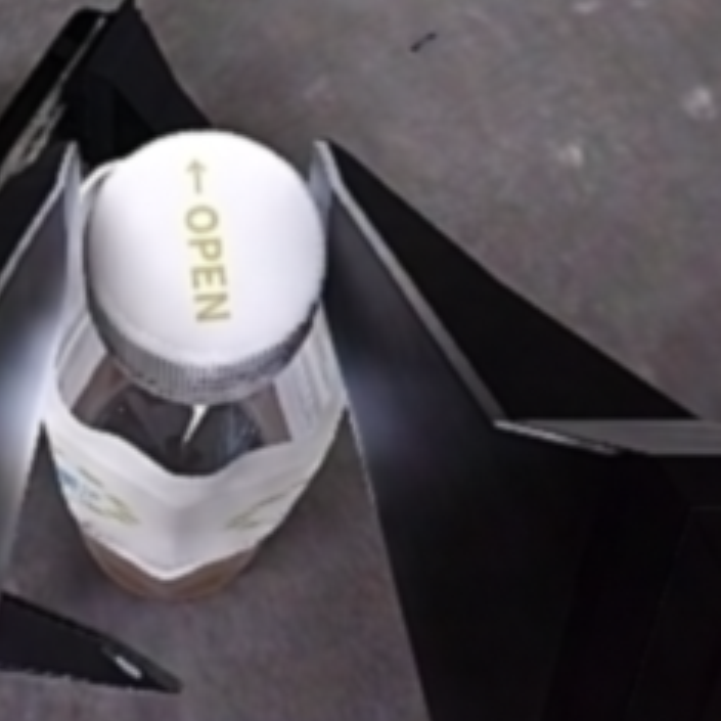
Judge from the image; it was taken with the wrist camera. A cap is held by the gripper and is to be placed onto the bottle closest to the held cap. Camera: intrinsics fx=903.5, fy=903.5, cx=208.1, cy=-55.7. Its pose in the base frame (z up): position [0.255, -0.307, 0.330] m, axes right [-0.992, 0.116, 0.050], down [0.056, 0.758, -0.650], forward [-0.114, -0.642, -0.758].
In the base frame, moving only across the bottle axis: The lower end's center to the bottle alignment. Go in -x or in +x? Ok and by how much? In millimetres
2.8 mm -x

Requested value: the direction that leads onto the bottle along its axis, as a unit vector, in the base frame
[0.00, 0.00, -1.00]

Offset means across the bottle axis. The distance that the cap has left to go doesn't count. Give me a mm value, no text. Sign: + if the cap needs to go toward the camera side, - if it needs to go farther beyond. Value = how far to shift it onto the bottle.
-12.5

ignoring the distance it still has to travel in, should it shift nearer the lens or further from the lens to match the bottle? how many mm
further from the lens, 12.5 mm

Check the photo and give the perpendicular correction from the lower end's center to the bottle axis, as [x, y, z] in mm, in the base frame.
[-2.8, -12.2, 0.0]

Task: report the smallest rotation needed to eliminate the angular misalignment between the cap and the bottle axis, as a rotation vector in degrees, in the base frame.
[-1, 0, 0]

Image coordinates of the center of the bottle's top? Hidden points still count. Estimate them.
(211, 203)

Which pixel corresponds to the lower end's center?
(201, 283)

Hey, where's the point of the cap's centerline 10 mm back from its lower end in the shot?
(205, 253)

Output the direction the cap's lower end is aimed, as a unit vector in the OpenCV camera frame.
[-0.04, 0.66, 0.75]

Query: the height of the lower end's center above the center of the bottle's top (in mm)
2.5

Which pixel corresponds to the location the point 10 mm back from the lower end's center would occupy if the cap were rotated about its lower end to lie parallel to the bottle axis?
(205, 254)

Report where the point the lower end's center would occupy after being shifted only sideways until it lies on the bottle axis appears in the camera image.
(211, 196)

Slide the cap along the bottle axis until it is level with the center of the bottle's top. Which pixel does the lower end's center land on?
(201, 290)
